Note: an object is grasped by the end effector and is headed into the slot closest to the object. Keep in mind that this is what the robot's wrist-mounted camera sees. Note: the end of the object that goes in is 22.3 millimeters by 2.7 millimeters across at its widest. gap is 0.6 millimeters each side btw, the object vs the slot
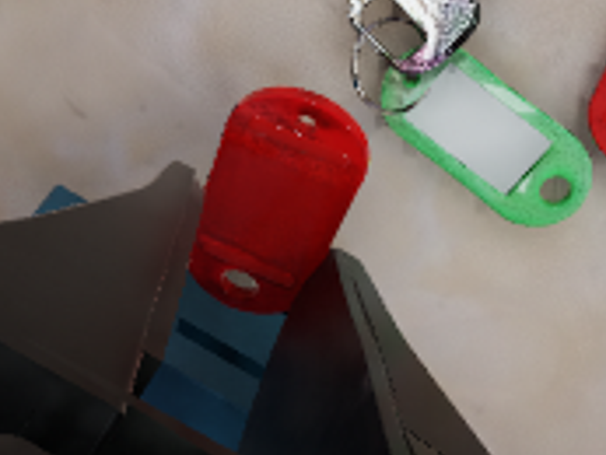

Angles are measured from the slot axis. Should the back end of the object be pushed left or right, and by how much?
Right, 6°
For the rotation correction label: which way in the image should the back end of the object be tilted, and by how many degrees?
Right, 6°
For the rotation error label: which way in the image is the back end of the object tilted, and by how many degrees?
Left, 6°
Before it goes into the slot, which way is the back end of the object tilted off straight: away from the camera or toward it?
The back end is tilted 19° toward the camera.
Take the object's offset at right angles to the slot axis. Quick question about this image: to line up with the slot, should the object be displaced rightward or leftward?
It should be displaced rightward.
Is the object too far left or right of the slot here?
left
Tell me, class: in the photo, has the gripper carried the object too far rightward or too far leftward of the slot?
It has carried it too far leftward.
